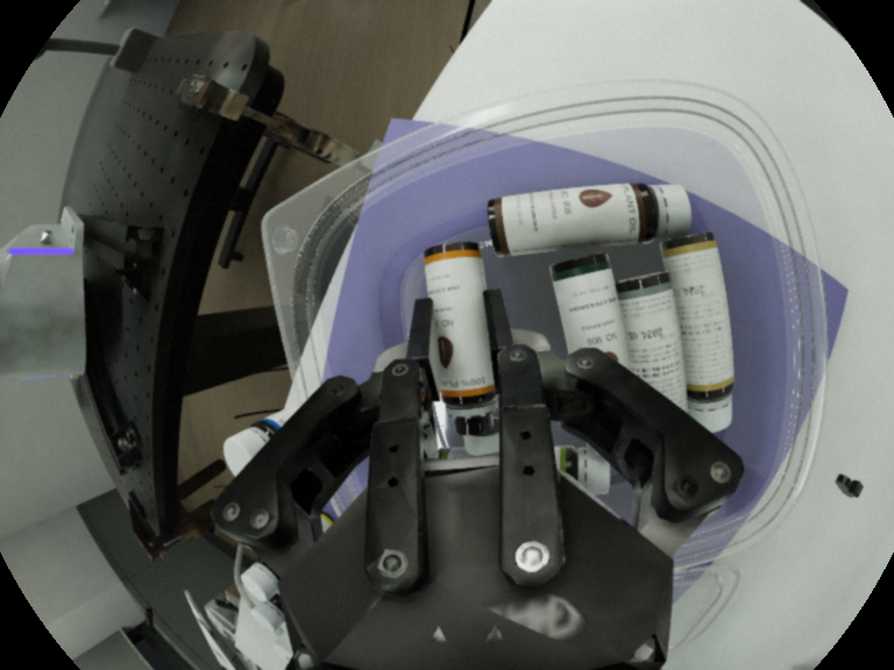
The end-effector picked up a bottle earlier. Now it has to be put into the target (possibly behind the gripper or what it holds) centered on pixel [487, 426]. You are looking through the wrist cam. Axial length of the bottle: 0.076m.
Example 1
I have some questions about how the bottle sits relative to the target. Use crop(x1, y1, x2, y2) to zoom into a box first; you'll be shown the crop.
crop(390, 310, 580, 500)
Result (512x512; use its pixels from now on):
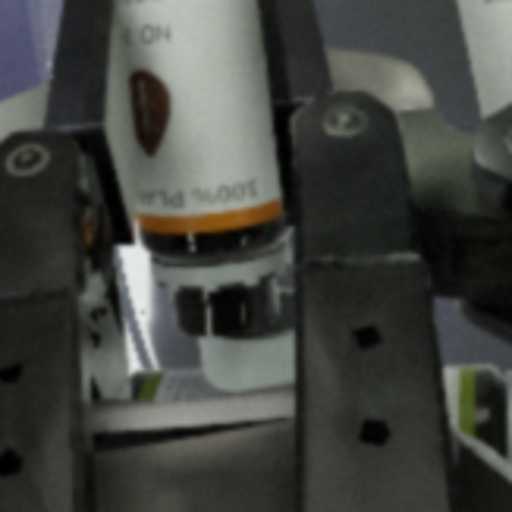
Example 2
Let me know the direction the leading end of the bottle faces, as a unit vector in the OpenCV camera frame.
[0.13, 0.99, 0.03]
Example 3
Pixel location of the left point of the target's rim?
[207, 318]
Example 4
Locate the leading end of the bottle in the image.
[227, 320]
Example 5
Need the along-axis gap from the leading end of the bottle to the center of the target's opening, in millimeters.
1.3 mm
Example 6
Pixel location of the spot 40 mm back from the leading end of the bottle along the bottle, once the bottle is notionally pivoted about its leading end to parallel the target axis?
[199, 66]
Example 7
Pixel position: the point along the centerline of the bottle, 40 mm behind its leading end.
[196, 65]
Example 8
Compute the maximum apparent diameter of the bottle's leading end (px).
105 px
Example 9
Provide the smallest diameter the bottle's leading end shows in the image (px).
32 px
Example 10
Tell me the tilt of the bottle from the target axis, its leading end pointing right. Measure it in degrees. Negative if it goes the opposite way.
0.6
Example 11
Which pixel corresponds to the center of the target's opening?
[263, 312]
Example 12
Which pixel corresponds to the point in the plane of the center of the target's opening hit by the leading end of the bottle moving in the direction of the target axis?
[228, 327]
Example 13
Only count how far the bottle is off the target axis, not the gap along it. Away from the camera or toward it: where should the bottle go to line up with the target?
Away from it
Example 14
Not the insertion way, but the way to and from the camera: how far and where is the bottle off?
4.6 mm too close to the camera
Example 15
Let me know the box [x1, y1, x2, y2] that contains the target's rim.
[208, 292, 318, 335]
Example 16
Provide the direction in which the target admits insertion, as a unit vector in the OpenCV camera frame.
[0.12, 0.99, 0.11]
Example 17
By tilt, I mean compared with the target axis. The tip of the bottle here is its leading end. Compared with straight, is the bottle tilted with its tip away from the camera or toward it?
It's tilted with its tip toward the camera.
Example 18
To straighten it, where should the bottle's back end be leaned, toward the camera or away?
It should be leaned toward the camera.
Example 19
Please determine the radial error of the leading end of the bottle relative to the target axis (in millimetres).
7.4 mm
